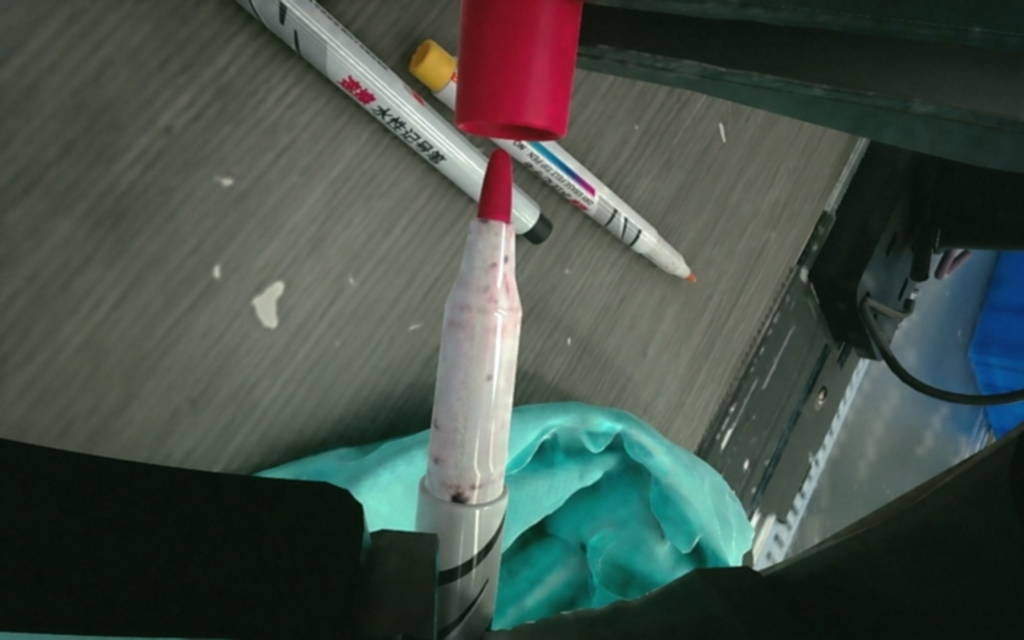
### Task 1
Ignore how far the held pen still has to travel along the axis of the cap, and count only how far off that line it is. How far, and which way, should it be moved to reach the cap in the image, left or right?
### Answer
0.7 mm right
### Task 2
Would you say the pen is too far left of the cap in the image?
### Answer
Yes
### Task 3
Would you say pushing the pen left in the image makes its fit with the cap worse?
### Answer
Yes
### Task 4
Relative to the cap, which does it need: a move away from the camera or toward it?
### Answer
toward
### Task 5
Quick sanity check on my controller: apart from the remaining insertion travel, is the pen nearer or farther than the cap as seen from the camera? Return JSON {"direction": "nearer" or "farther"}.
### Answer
{"direction": "farther"}
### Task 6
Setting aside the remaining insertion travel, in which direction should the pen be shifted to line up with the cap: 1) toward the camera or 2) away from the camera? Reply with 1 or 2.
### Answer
1
